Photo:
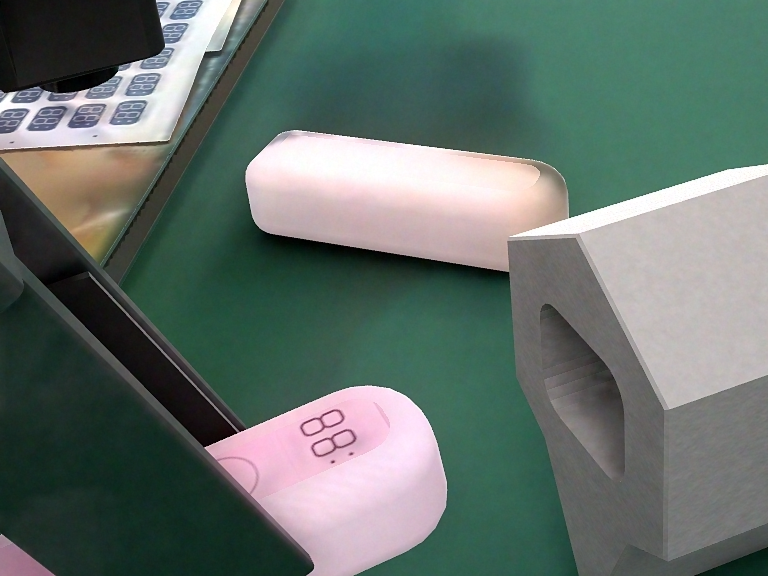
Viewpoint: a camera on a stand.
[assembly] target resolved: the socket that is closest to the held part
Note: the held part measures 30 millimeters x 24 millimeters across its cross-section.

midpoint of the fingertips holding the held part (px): [211, 538]
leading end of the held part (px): [433, 442]
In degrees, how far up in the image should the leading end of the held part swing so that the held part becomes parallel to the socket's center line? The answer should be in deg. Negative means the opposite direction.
-5
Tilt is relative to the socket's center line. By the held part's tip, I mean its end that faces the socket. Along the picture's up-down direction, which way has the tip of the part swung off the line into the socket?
Upward
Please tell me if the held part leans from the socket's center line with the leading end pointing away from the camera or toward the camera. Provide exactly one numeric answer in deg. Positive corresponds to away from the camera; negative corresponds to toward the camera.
-4
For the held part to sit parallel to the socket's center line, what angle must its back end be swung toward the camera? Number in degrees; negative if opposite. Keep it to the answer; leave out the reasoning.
4
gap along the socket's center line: 25.1 mm
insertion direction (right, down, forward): [0.93, -0.29, 0.25]
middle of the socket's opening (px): [580, 391]
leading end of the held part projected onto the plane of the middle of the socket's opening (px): [551, 402]
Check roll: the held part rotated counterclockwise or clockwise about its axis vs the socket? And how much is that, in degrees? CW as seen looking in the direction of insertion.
clockwise, 2 degrees
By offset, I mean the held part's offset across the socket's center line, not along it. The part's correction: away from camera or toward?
Toward the camera.
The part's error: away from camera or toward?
Away from the camera.
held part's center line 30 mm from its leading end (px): [288, 506]
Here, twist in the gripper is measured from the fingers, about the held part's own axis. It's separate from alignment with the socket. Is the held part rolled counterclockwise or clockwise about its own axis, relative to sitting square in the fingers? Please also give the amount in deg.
clockwise, 2 degrees
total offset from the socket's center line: 17.4 mm
